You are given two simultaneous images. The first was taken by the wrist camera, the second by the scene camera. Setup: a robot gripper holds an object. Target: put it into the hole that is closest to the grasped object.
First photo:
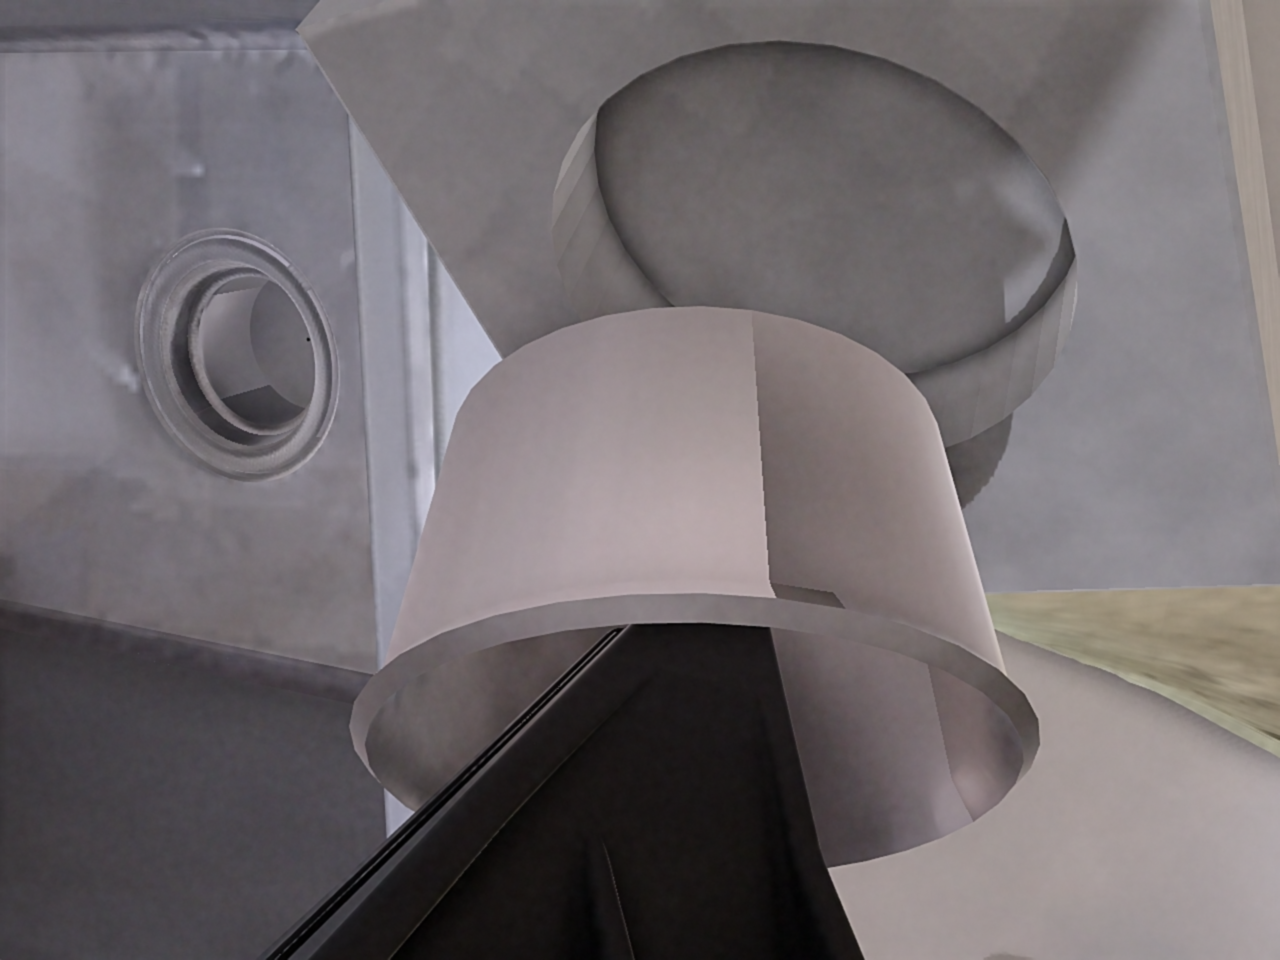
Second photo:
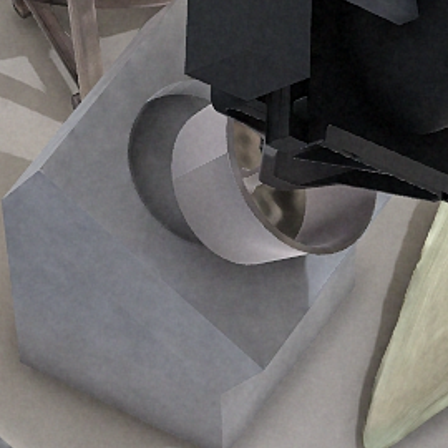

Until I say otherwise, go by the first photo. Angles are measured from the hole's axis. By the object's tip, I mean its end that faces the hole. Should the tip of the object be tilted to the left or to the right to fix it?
The tip should be tilted to the right.

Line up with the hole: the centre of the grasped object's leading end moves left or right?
right

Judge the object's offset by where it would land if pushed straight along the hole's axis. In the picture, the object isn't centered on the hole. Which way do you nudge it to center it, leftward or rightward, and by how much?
Rightward, 4.6 mm

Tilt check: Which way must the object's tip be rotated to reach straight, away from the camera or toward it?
The tip must be rotated 3.6° away from the camera.

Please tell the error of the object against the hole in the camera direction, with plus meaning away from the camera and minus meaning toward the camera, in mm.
+13.7 mm
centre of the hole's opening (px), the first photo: (801, 280)
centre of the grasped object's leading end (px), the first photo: (693, 468)
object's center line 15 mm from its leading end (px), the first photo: (692, 581)
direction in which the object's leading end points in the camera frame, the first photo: [0.03, -0.83, 0.56]
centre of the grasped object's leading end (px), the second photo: (234, 185)
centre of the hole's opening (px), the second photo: (209, 163)
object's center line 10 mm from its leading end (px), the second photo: (253, 177)
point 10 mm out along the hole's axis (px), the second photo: (221, 154)
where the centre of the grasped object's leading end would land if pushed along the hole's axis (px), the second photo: (209, 202)
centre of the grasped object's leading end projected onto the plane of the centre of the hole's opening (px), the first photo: (737, 347)
